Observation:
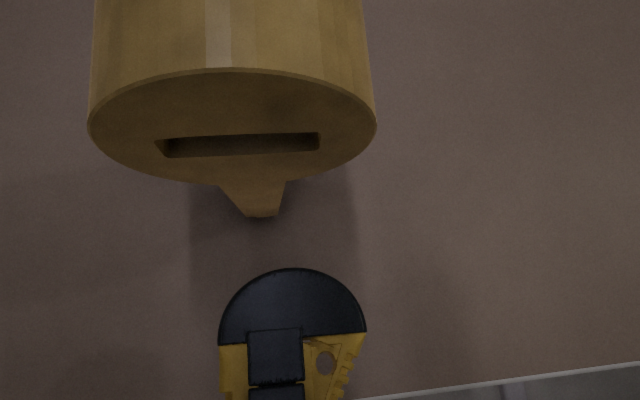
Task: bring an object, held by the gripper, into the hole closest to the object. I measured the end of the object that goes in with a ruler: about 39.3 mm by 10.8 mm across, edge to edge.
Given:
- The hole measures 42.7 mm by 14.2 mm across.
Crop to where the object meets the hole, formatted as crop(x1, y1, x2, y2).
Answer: crop(50, 30, 420, 400)
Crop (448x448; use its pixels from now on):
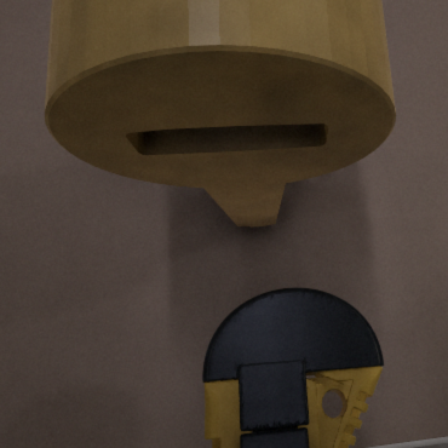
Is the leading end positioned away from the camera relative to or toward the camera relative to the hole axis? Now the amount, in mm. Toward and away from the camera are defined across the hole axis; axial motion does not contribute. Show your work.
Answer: Leading end at [289, 291], hole at [231, 139]
Gap along the axis ≈ 32.4 mm
Pushed straight in, it lands at [281, 161]
Its miss has a component of 23.7 px away from the camera
Scale that way ≈ 1.55 px/mm
Offset = 23.7 / 1.55 = 15.3 mm
So: Away, 15.3 mm
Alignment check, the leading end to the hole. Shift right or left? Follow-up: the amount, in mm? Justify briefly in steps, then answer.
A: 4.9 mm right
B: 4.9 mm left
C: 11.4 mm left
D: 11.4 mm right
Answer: Leading end at [289, 291], hole at [231, 139]
Gap along the axis ≈ 32.4 mm
Pushed straight in, it lands at [281, 161]
Its miss has a component of 48.6 px right
Scale that way ≈ 4.27 px/mm
Offset = 48.6 / 4.27 = 11.4 mm
So: C
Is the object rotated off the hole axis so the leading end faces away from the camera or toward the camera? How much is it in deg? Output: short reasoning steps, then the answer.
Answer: Leading end at [289, 291]
30 mm back along its center line: [298, 429]
If it were straight, that would be at [297, 427]
The difference has a component of 2.5 px toward the camera
At about 0.69 px/mm, that's 2.5 / 0.69 = 3.6 mm
Its rear end leans asin(3.6 / 30) = 7° that way, so its leading end points away from the camera
So: Away, 7 degrees
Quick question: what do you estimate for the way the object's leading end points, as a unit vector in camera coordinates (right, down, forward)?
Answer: [-0.09, -0.92, 0.37]
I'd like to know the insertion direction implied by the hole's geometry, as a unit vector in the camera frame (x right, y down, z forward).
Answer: [-0.08, -0.96, 0.26]
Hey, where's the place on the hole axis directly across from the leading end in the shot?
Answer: [236, 286]
